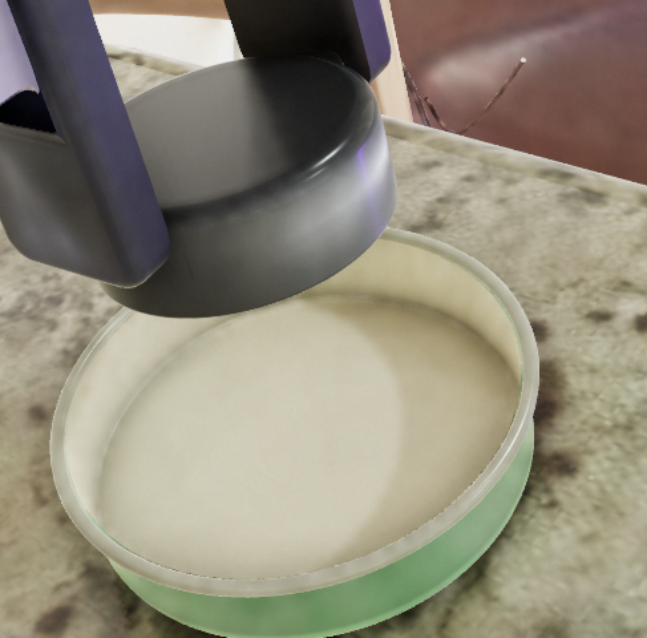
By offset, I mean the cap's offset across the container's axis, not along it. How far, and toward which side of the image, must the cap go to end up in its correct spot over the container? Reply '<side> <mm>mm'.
left 1.4mm
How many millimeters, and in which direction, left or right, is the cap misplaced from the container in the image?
1.4 mm, right
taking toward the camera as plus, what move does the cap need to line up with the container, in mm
-6.0 mm
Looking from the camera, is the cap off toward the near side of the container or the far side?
Near side
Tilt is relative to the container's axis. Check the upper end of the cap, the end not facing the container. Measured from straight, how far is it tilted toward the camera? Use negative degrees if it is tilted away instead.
-6°
